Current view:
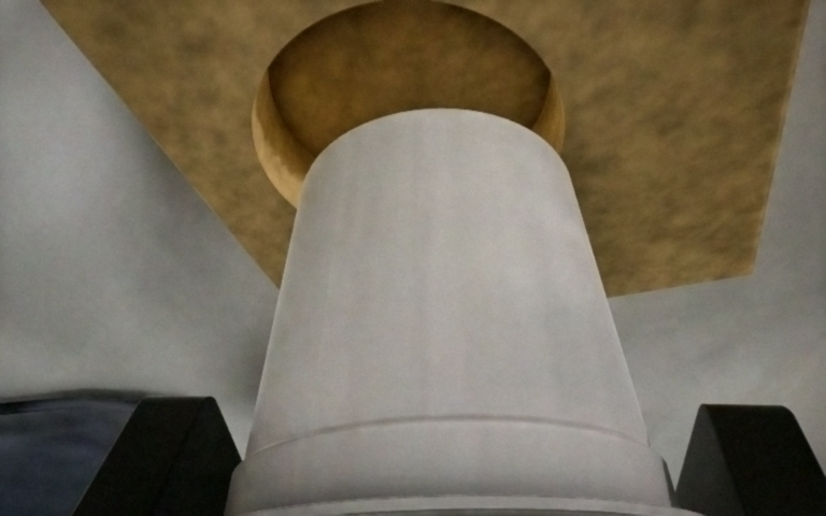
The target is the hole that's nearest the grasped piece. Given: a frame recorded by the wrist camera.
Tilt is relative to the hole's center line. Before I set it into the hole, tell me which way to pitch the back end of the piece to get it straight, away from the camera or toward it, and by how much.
Toward the camera by 6°
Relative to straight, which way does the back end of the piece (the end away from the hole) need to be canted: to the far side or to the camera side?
Camera side
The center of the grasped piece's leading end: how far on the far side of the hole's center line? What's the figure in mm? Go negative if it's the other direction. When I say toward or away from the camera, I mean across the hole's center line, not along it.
3
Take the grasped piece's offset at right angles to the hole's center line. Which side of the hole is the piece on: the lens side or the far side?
the far side
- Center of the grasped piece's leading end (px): (435, 204)
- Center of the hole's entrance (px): (408, 147)
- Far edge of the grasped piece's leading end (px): (433, 274)
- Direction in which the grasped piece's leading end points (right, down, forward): [-0.01, -0.83, 0.55]
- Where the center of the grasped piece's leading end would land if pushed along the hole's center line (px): (434, 162)
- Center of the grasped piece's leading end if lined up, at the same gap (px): (407, 189)
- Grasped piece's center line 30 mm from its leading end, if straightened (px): (440, 403)
